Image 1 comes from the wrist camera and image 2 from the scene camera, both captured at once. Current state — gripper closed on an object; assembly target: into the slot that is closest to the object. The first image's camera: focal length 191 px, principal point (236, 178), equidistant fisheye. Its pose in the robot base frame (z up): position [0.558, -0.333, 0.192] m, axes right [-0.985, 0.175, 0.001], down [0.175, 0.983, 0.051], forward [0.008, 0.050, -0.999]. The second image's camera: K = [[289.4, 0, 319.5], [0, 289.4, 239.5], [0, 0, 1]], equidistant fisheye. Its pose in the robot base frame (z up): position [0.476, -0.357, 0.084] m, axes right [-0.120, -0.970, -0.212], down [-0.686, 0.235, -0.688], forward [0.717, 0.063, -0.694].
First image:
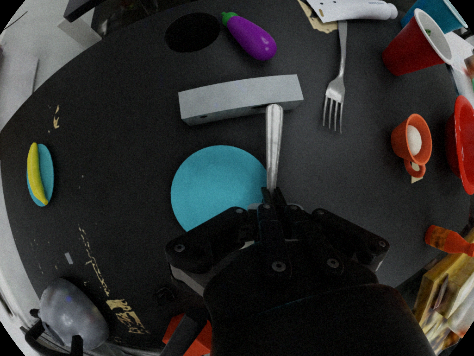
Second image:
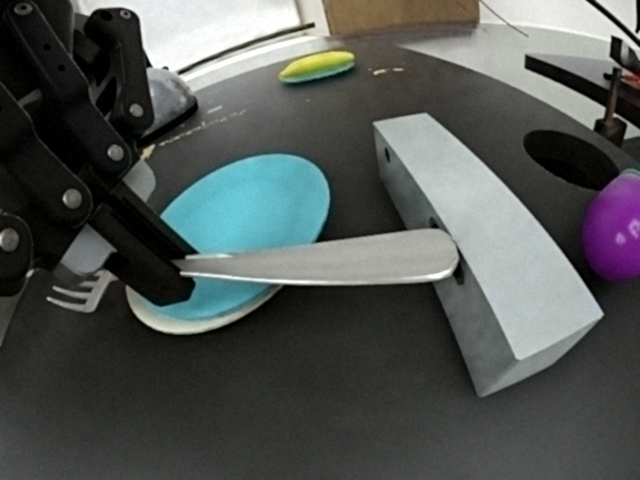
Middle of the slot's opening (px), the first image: (263, 106)
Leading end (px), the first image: (274, 104)
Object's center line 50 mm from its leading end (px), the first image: (272, 160)
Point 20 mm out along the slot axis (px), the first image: (267, 127)
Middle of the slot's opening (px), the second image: (445, 249)
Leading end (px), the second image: (456, 249)
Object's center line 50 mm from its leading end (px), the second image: (259, 268)
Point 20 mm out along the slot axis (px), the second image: (377, 267)
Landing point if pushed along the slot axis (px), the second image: (463, 247)
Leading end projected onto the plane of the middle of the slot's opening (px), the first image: (274, 101)

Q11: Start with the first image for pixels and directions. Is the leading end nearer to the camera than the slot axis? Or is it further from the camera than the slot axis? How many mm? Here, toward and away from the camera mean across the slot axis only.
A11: Nearer, 7.4 mm

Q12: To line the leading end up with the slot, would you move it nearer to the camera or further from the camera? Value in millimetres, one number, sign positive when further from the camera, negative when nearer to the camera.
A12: 7.4

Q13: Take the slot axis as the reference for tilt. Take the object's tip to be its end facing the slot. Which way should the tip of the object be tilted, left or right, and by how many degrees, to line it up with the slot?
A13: Left, 13 degrees

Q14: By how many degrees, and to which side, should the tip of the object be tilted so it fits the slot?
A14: 13° to the left
